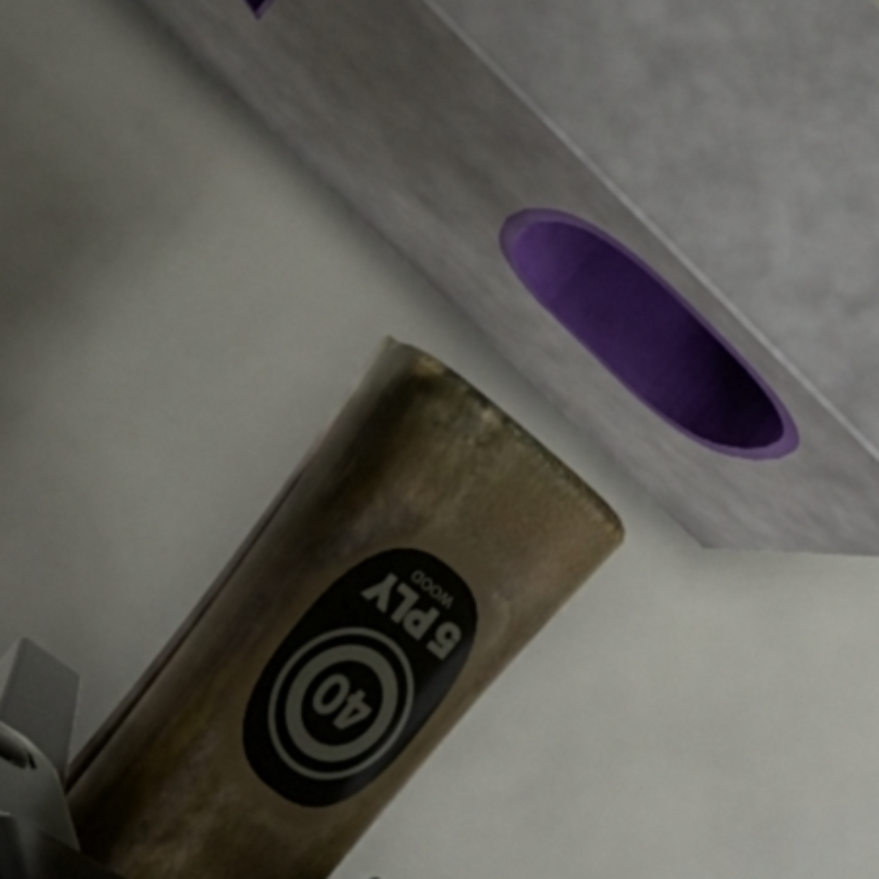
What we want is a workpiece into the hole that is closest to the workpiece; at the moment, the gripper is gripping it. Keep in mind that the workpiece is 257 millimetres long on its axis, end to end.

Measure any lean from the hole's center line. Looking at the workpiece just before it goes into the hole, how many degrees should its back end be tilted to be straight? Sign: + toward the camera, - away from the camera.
+6°
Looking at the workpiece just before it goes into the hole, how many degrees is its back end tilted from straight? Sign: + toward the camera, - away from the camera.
-6°
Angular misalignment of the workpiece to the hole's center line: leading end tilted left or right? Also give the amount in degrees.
0 degrees
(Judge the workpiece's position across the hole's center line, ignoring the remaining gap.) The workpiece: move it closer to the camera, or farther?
Farther
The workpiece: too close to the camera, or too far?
Too close
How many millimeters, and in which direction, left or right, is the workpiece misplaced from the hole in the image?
5 mm, left
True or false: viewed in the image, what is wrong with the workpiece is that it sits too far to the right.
False
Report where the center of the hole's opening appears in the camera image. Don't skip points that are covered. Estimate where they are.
(644, 339)
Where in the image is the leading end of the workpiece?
(508, 432)
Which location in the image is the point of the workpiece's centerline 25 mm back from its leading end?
(353, 618)
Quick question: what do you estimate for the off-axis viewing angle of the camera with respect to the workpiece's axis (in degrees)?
81 degrees
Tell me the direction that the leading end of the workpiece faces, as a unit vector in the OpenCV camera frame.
[0.62, -0.74, 0.28]
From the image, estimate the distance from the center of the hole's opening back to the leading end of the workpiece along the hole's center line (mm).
23 mm
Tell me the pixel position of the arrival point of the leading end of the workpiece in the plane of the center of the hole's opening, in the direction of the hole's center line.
(637, 275)
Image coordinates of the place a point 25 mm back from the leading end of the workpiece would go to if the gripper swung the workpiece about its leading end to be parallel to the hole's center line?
(355, 617)
